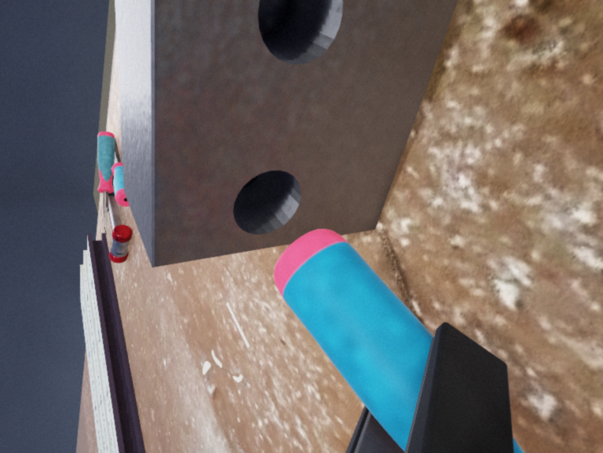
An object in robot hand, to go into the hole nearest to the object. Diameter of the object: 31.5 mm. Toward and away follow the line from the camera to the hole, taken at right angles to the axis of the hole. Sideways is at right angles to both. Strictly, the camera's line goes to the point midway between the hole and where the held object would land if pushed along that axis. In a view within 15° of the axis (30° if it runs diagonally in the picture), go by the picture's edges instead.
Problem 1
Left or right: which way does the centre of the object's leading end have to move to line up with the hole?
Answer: Right
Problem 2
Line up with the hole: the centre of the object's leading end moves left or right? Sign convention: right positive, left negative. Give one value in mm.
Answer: 2.2
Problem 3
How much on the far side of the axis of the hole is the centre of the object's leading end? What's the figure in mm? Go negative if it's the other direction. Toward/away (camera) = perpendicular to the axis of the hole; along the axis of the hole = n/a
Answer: 0.8
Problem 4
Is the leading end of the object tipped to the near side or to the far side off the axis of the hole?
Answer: Near side
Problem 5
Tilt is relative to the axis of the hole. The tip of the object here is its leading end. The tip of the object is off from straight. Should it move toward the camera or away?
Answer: away
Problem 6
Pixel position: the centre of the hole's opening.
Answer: (268, 203)
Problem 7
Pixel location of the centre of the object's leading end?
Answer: (301, 252)
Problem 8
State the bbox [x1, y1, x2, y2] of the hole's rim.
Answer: [233, 170, 301, 234]
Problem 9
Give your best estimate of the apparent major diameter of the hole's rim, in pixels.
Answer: 75 px
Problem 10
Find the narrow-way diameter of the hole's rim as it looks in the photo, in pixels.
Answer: 56 px
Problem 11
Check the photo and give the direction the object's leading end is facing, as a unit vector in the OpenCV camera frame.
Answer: [-0.58, -0.67, 0.46]
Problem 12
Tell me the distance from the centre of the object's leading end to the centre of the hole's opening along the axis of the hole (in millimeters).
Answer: 32.5 mm
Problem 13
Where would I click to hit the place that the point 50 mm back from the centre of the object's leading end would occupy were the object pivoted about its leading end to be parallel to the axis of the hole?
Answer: (383, 354)
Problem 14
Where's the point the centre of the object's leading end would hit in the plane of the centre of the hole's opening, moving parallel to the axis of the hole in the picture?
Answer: (265, 207)
